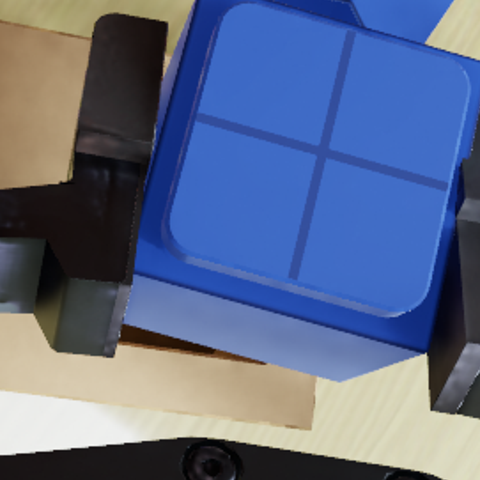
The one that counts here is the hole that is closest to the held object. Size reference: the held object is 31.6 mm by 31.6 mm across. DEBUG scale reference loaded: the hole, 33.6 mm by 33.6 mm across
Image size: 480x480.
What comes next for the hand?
Tilt the held object's rear end 9° down in the image and 9° away from the camera, pivoting on its leading end. Twist it 8° counterclockwise, as seen from its rear end. Then slide it straight in.
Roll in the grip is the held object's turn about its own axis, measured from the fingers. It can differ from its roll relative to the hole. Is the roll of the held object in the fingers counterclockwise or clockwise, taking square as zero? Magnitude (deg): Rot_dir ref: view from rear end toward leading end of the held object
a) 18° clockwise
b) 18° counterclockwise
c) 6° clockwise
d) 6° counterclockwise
c
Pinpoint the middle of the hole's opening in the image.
x=177, y=235
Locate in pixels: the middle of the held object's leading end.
x=251, y=227
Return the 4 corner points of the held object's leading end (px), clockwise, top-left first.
x=162, y=77, x=398, y=143, x=344, y=384, x=97, y=316
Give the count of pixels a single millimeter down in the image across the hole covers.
6.8
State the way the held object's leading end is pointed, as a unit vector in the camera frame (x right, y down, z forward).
[-0.12, 0.26, 0.96]
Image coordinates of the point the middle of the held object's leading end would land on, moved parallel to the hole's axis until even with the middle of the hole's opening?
x=176, y=231
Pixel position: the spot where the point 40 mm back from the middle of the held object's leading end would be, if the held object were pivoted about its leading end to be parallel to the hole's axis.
x=382, y=220
